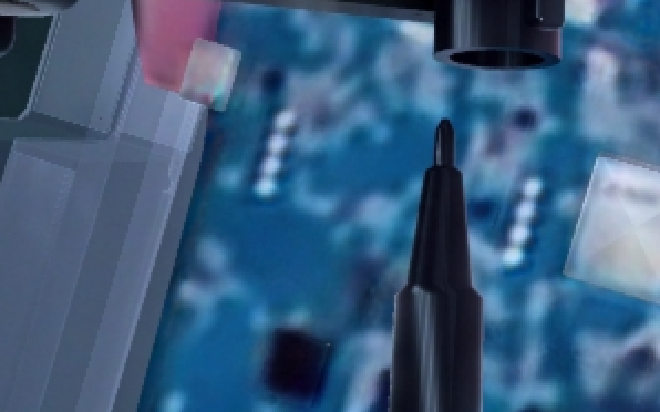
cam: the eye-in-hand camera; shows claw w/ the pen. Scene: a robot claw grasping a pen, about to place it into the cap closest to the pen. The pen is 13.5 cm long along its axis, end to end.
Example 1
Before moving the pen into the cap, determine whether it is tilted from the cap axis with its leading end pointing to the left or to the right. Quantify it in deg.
0°
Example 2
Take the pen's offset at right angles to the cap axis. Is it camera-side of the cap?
Yes.
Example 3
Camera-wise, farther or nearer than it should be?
Nearer
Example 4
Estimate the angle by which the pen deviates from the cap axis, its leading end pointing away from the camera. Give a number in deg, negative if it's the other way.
0
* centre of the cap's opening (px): x=496, y=57
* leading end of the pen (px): x=445, y=118
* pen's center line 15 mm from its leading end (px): x=439, y=297
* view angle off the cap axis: 79°
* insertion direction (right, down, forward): [0.03, -1.00, 0.08]
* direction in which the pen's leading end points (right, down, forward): [0.03, -1.00, 0.07]
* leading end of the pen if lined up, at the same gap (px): x=493, y=125
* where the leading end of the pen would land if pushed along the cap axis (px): x=448, y=50
